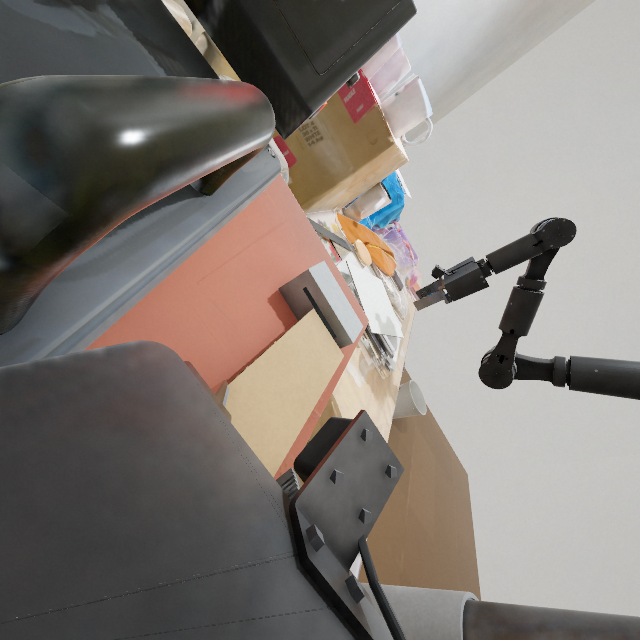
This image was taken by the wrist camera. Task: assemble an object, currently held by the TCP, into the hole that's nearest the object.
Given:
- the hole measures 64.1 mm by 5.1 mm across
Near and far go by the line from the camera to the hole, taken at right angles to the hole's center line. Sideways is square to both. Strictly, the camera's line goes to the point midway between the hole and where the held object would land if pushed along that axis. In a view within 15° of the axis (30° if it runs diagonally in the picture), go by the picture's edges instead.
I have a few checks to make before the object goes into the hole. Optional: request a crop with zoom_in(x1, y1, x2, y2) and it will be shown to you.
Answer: zoom_in(160, 230, 430, 500)
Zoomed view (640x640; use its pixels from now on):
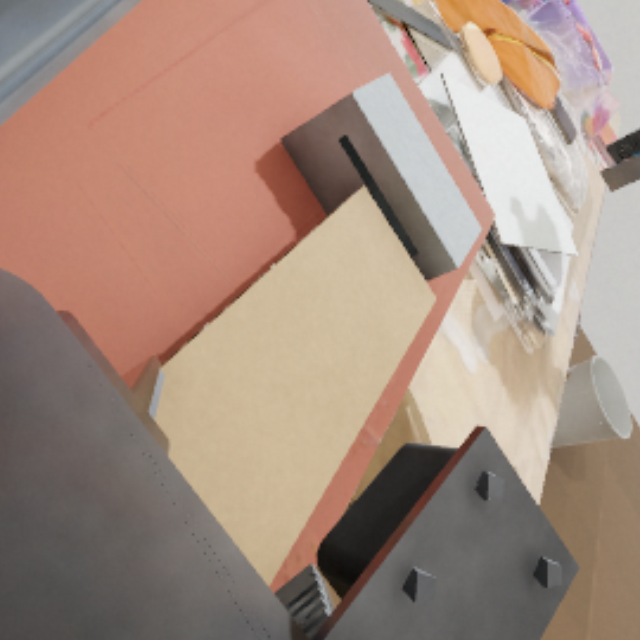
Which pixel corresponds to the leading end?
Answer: (398, 244)
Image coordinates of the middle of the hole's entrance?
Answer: (378, 197)
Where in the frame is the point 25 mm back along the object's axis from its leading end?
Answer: (378, 268)
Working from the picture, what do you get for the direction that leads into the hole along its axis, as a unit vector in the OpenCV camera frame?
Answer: [0.36, -0.37, 0.86]
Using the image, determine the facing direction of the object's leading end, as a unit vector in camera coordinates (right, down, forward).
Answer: [0.36, -0.37, 0.86]
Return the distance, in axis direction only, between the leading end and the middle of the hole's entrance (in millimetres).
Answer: 7.3
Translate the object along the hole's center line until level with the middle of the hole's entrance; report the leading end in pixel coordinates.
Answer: (404, 237)
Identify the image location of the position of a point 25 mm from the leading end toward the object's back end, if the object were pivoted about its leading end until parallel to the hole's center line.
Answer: (378, 268)
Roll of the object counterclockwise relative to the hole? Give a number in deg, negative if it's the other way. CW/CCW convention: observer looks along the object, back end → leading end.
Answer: 0.8
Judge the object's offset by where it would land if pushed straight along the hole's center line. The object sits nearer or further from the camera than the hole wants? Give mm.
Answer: Further, 6.6 mm.
